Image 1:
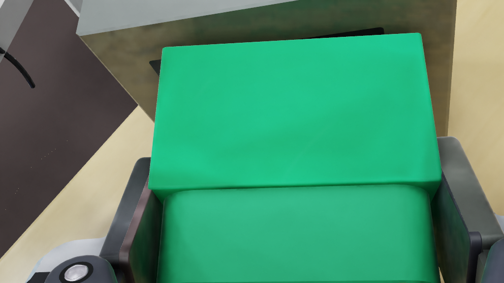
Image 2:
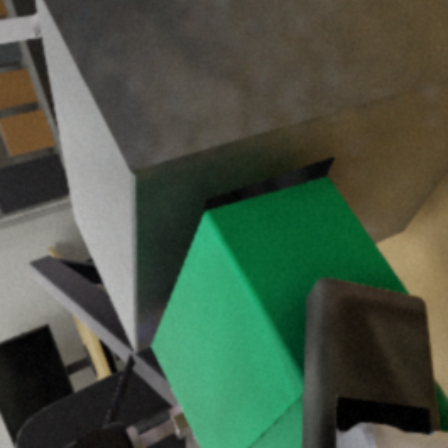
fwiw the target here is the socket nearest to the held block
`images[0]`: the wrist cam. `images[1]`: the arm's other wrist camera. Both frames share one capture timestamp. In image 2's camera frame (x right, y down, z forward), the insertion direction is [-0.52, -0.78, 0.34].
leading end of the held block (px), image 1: (291, 75)
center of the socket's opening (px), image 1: (273, 78)
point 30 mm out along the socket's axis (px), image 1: (272, 172)
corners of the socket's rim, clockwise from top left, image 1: (147, 61), (383, 26), (390, 94), (190, 118)
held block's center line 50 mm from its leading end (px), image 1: (295, 260)
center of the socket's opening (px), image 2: (252, 245)
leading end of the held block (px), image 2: (232, 268)
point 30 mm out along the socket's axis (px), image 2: (308, 343)
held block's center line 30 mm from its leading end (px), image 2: (294, 377)
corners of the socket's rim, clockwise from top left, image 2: (205, 200), (335, 155), (282, 273), (186, 316)
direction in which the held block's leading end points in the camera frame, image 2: [-0.54, -0.77, 0.34]
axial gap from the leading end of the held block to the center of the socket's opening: 6.8 mm
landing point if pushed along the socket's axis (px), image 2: (219, 246)
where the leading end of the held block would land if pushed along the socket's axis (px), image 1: (291, 54)
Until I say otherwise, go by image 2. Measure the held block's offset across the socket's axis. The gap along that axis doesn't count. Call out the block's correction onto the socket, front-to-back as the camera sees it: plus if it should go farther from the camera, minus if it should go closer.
+10.5 mm
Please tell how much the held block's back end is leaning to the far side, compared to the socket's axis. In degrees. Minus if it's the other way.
0
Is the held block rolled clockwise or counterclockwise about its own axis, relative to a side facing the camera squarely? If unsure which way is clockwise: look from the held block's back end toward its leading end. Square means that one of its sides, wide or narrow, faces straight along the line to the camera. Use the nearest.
clockwise
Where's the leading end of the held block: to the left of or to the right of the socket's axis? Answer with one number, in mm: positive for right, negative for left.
-7.3
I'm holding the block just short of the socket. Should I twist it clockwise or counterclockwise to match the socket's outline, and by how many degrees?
Counterclockwise, 9 degrees.
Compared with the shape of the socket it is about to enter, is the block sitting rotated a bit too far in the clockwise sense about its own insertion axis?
Yes
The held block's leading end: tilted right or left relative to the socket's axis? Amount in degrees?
left, 1 deg
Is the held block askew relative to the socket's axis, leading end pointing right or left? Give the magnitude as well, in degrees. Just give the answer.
left, 1 deg
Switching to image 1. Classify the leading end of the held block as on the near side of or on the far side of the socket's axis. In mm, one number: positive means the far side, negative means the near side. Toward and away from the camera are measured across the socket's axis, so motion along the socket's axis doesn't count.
-11.8
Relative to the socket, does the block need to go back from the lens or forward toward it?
Back from the lens, 11.8 mm.
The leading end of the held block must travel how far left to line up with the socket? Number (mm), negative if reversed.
5.0
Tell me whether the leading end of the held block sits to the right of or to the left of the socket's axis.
right
